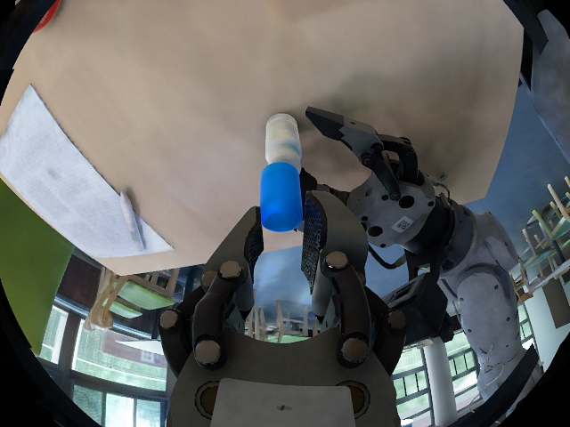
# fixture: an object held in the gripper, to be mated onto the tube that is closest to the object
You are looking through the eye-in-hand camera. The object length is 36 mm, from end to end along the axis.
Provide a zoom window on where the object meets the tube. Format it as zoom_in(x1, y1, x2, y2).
zoom_in(230, 130, 350, 250)
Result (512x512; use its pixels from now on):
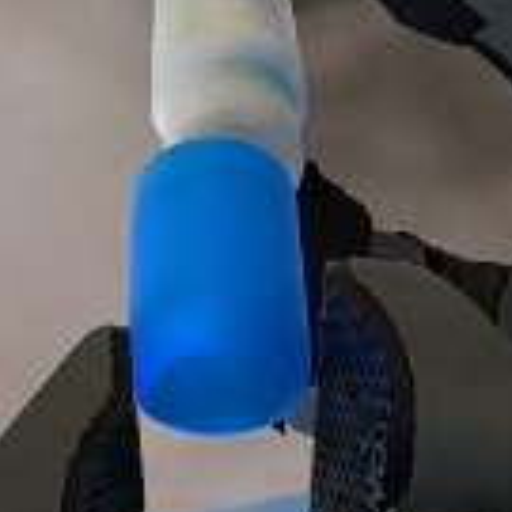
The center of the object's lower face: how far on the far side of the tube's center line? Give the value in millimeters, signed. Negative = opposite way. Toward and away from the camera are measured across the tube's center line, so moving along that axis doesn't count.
0
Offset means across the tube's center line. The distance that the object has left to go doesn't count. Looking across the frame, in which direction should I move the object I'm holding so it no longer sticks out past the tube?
To the right.
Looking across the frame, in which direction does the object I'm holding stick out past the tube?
To the left.
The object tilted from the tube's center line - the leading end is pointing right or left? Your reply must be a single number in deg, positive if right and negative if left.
1
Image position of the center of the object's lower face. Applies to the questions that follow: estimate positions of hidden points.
(213, 197)
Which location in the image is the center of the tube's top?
(234, 173)
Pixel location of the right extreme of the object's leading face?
(295, 193)
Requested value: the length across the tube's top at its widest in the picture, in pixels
142 px
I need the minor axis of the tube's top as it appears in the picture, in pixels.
108 px
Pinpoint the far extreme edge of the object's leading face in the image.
(217, 253)
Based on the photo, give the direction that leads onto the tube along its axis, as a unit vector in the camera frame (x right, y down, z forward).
[-0.05, -0.76, 0.64]
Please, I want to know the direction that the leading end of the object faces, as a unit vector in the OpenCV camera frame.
[-0.04, -0.80, 0.60]
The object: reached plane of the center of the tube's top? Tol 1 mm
No
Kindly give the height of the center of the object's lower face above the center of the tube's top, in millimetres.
5 mm
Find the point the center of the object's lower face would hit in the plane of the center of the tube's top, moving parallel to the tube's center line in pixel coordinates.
(212, 176)
